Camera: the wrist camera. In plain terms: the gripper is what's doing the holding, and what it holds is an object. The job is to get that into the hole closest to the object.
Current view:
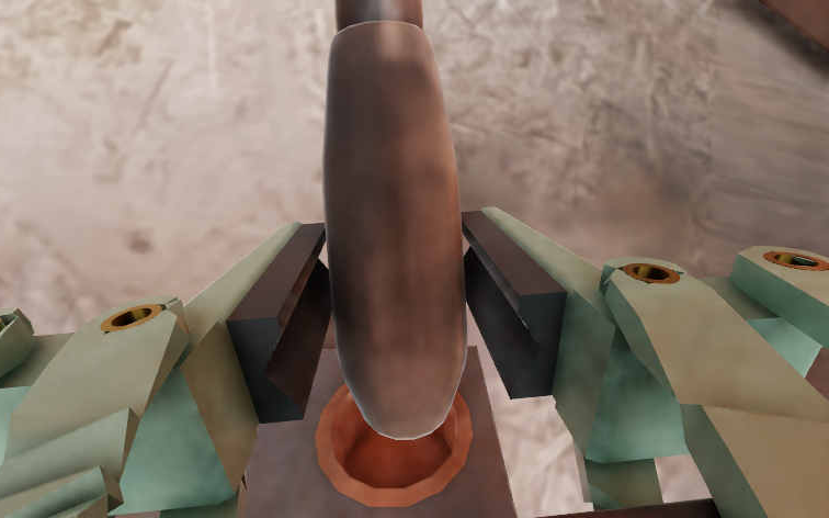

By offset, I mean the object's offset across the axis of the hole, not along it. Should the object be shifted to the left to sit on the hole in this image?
Yes

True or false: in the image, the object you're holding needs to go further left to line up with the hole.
True

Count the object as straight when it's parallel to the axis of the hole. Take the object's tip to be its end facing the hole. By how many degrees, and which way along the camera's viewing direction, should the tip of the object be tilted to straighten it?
8.8° away from the camera

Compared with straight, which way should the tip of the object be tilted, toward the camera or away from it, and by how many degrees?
Away from the camera, 8.8°
